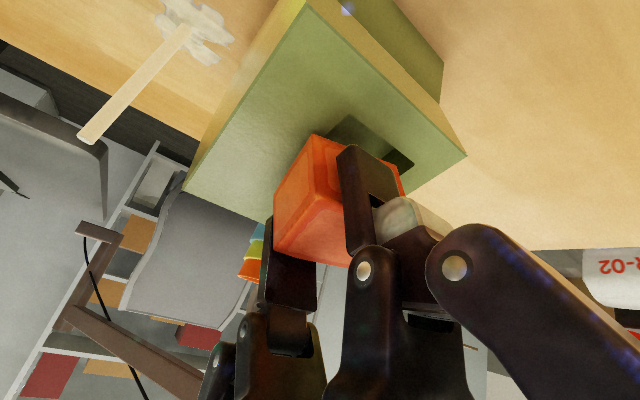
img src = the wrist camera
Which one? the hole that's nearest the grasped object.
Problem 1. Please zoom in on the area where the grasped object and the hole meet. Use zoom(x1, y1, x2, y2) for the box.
zoom(250, 0, 550, 300)
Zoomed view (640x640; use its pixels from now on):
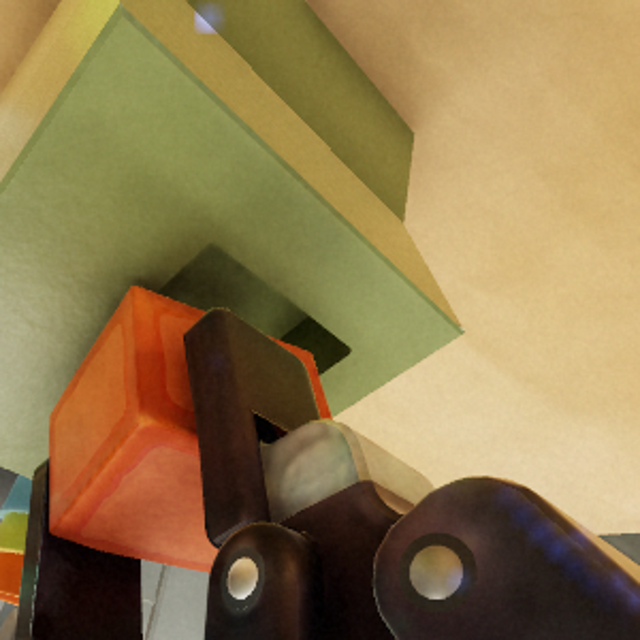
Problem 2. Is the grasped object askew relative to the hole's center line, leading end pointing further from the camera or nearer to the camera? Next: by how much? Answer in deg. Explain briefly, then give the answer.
If it were straight, the grasped object would be seen about 45° from end-on
It's seen about 48° from end-on
Its tail end leans 48 - 45 = 3° further from the camera, so its leading end points nearer to the camera
Final answer: 3 degrees nearer
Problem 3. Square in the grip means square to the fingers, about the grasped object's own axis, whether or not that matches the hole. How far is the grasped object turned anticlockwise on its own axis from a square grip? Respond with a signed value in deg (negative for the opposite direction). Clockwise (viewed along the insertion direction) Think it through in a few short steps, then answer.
Across its leading end, its midline runs from (83, 355) to (255, 410)
Square in the fingers, that would run from (94, 341) to (242, 420)
So it's rolled about 12° anticlockwise
Final answer: 12
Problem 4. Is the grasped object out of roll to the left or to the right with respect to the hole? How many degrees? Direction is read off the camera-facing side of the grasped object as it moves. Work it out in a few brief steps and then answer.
Across its leading end, its midline runs from (83, 355) to (255, 410)
Matched to the hole, that would run from (95, 340) to (242, 421)
So it's rolled about 12° to the left
Final answer: 12 degrees left
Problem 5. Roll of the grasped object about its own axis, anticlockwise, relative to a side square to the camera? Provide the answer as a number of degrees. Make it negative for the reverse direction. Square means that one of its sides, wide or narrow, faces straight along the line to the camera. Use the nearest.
-33
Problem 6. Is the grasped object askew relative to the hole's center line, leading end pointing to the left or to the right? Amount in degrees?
1 degree left
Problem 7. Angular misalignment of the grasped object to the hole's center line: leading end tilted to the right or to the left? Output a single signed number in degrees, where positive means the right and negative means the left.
-1
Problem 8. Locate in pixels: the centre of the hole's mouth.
(212, 362)
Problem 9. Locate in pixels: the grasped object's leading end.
(175, 384)
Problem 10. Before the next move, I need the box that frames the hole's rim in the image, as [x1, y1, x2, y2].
[73, 237, 354, 449]
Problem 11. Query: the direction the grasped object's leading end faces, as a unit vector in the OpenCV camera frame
[-0.05, -0.78, 0.62]
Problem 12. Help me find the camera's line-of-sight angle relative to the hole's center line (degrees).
43
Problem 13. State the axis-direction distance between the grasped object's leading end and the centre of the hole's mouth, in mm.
5.4
